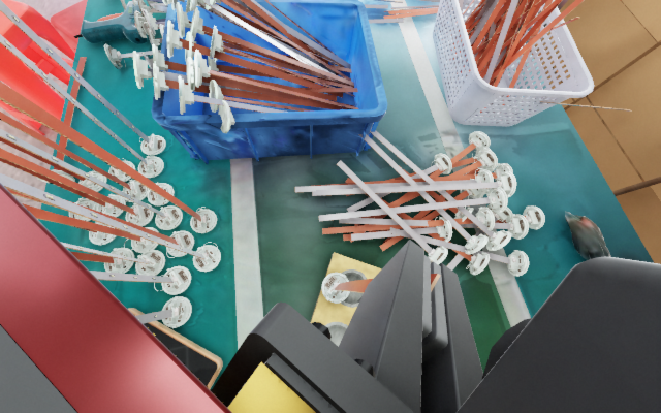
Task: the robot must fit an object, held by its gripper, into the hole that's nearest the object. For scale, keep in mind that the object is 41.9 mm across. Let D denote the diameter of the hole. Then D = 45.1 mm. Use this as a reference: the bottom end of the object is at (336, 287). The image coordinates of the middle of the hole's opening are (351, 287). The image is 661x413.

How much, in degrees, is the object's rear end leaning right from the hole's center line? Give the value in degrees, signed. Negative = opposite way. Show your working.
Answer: Leading end at (336, 287)
50 mm back along its center line: (339, 287)
If it were straight, that would be at (339, 287)
The difference has a component of 0.7 px left
At about 0.78 px/mm, that's 0.7 / 0.78 = 0.9 mm
Its rear end leans asin(0.9 / 50) = 1° that way, so its leading end points right
=> -1
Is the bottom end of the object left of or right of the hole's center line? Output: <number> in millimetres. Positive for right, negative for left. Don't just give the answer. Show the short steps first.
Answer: Leading end at (336, 287), hole at (351, 287)
Gap along the axis ≈ 8.0 mm
Pushed straight in, it lands at (335, 287)
Its miss has a component of 16.5 px left
Scale that way ≈ 0.66 px/mm
Offset = 16.5 / 0.66 = 25.0 mm
=> -25.0
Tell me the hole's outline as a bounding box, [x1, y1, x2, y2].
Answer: [337, 272, 366, 304]
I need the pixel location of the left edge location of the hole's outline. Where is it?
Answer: (336, 287)
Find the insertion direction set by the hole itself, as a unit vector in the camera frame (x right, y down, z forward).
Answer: [-0.08, 0.32, 0.94]
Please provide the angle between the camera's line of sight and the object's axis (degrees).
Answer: 5 degrees
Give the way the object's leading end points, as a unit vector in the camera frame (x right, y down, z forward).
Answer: [-0.06, 0.32, 0.95]
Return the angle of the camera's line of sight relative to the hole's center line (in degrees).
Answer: 9 degrees
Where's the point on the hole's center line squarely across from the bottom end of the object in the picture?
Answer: (352, 287)
